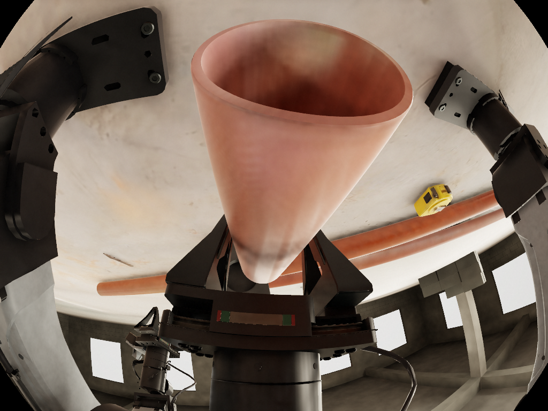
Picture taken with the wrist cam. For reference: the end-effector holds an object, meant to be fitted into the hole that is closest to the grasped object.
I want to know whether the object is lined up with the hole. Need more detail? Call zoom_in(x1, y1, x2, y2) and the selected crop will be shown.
zoom_in(150, 180, 370, 400)
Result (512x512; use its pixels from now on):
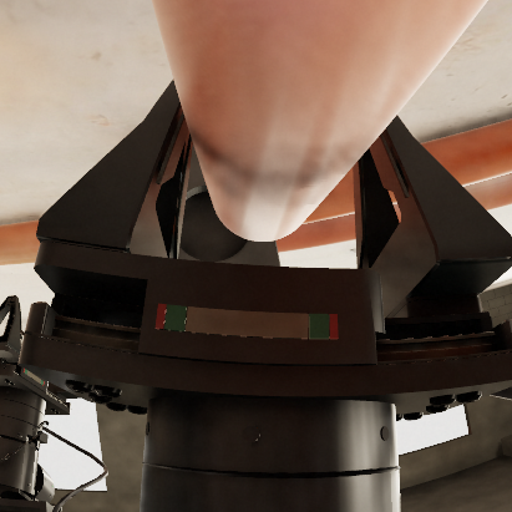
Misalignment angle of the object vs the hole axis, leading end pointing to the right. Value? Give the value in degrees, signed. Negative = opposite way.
1
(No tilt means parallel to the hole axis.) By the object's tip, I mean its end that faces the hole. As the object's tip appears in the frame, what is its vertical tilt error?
Tip tilted up
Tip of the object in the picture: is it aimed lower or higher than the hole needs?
higher
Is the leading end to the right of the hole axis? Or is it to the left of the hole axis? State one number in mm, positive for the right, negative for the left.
31.5
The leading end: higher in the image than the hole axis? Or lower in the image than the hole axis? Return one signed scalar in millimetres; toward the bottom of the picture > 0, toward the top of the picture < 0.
6.2
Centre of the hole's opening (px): [211, 222]
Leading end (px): [262, 191]
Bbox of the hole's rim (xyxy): [171, 184, 251, 261]
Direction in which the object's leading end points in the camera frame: [-0.09, 0.43, 0.90]
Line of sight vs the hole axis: 14 deg
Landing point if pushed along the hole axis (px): [252, 232]
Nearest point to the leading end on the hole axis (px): [207, 178]
